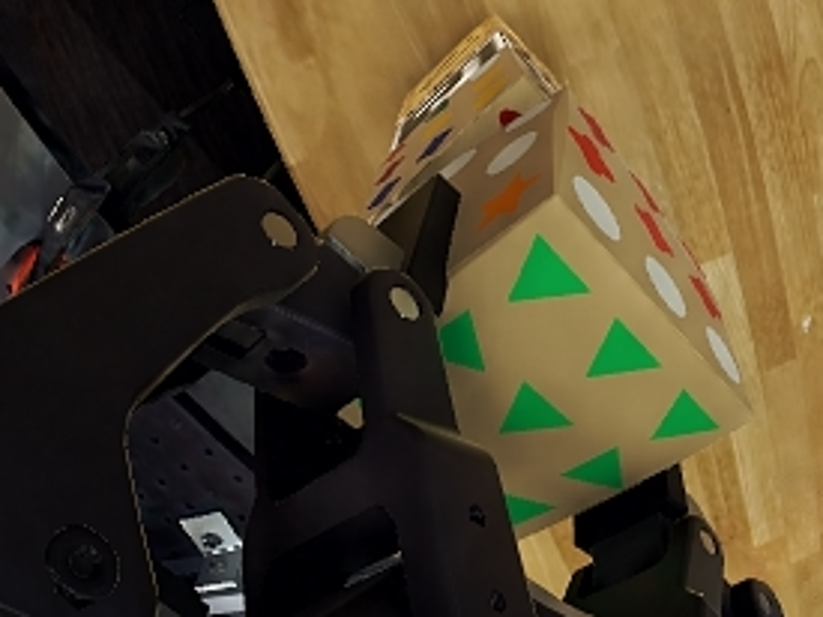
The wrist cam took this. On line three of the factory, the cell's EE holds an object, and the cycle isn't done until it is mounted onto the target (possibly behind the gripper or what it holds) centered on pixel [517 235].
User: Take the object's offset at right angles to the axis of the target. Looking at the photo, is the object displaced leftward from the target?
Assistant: No

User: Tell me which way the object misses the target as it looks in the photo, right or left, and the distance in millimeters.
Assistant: Right, 4.3 millimeters

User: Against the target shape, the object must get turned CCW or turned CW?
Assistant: CCW

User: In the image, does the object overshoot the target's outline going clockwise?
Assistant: Yes.

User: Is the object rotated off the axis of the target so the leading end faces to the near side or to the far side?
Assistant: near side

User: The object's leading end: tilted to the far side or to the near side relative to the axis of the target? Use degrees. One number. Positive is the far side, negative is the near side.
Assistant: -5

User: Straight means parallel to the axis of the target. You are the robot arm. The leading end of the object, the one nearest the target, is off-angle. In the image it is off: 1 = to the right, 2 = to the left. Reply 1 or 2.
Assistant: 1

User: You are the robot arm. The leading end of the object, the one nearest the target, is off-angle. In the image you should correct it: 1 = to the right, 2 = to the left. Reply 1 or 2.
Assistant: 2
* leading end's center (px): (537, 243)
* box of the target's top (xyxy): [352, 71, 675, 373]
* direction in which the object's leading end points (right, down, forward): [0.06, -0.43, 0.90]
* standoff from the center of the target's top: 7.6 mm
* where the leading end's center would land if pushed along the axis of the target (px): (534, 231)
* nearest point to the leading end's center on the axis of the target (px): (520, 248)
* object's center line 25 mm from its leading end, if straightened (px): (551, 293)
